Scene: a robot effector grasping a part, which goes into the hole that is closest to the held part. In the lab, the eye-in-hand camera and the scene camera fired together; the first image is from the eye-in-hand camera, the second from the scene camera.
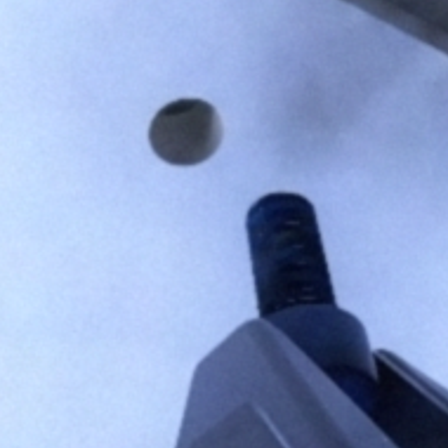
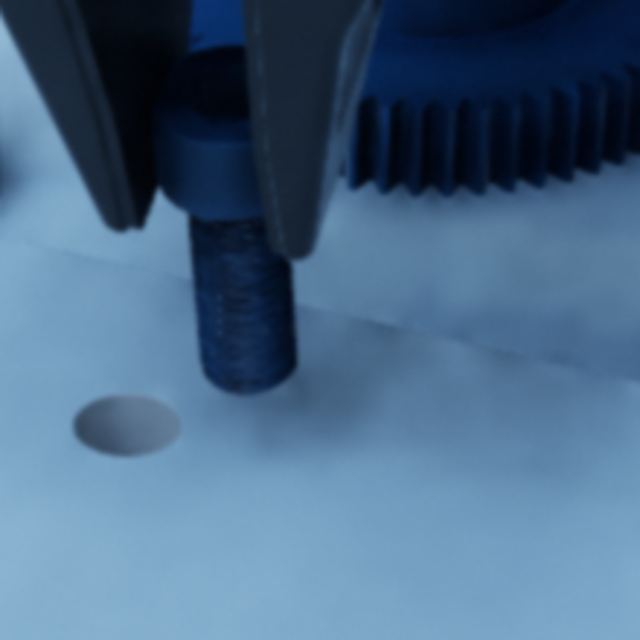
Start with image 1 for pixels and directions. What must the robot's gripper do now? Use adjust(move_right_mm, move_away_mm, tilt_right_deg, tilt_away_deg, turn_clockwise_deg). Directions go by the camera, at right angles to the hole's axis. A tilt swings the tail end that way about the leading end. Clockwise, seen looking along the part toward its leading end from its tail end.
adjust(-6.9, -8.9, 7, -6, 0)
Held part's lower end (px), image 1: (279, 215)
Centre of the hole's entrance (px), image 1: (187, 133)
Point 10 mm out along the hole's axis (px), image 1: (199, 175)
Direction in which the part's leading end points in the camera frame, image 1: [-0.02, -0.46, 0.89]
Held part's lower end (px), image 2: (249, 361)
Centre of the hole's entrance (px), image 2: (127, 423)
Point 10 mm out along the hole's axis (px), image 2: (127, 325)
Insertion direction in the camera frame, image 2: [-0.01, 0.84, 0.55]
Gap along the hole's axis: 9.9 mm
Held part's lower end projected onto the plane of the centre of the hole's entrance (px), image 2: (247, 459)
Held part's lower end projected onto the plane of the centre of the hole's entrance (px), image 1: (262, 172)
